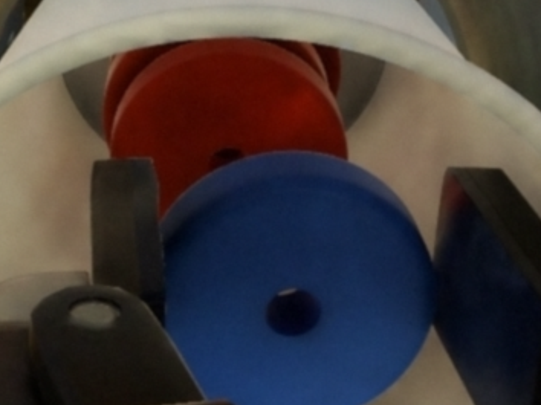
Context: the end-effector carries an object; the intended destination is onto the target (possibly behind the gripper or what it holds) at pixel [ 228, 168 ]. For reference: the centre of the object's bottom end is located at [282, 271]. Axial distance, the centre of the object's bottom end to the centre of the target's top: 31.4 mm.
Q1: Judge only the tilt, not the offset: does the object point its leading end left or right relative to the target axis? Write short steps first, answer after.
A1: Leading end at [282, 271]
10 mm back along its center line: [293, 313]
If it were straight, that would be at [287, 314]
The difference has a component of 6.1 px right
At about 8.02 px/mm, that's 6.1 / 8.02 = 0.8 mm
Its back end leans asin(0.8 / 10) = 5° that way, so its leading end points left
So: left
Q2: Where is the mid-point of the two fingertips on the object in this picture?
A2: [289, 229]
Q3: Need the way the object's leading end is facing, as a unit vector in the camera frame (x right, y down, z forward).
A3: [-0.05, -0.39, 0.92]
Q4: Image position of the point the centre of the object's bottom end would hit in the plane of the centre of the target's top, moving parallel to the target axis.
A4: [269, 160]
